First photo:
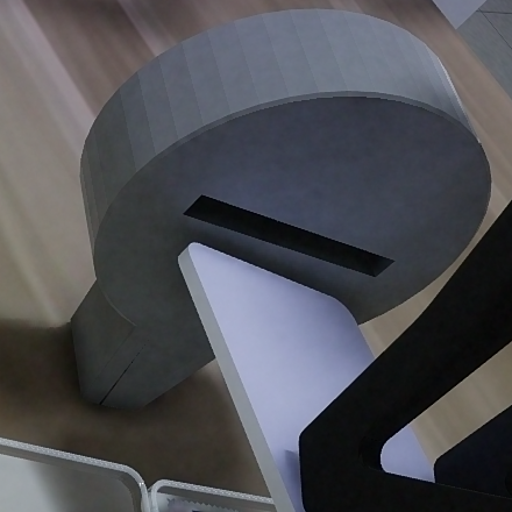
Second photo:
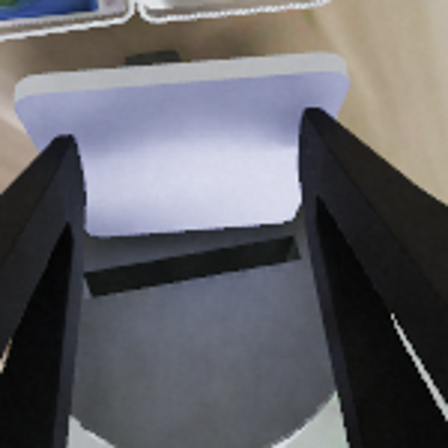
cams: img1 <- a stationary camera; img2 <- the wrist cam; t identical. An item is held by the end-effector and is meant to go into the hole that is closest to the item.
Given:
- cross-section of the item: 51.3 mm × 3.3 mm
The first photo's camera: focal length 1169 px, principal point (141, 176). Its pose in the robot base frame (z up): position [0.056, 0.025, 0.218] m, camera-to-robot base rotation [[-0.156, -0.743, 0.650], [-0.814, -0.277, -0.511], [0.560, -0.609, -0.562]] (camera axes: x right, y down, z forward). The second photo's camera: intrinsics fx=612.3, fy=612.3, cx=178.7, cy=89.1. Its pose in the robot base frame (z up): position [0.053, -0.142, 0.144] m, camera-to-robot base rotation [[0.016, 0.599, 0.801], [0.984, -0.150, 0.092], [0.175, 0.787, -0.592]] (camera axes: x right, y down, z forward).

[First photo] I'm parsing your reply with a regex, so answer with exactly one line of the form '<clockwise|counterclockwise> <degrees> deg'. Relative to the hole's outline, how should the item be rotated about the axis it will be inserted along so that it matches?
counterclockwise 6 deg
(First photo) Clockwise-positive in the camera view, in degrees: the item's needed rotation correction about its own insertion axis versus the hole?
-6°
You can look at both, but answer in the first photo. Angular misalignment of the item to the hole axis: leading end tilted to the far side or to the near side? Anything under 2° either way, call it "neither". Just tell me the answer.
Far side
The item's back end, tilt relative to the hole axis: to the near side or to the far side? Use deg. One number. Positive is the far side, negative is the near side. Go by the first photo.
-3
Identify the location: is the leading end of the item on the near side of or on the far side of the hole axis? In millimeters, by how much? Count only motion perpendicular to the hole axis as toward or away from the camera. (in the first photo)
Far side, 5.2 mm
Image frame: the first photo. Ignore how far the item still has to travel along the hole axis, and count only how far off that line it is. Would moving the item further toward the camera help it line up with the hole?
Yes
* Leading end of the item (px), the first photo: (264, 276)
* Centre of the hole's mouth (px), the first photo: (294, 238)
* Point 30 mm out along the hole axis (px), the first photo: (331, 358)
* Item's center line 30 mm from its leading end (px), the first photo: (315, 388)
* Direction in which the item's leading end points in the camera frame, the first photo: [-0.26, -0.67, 0.69]
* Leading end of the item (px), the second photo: (190, 223)
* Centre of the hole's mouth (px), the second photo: (192, 266)
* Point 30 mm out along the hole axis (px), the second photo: (192, 214)
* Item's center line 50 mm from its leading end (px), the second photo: (185, 144)
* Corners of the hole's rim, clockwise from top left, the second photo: (82, 273), (294, 235), (301, 259), (84, 299)
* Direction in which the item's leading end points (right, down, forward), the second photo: [0.04, 0.48, 0.87]
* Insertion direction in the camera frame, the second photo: [0.02, 0.60, 0.80]
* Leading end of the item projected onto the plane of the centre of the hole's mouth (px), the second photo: (190, 229)
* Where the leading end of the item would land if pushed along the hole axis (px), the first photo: (260, 263)
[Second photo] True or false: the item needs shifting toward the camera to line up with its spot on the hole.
True
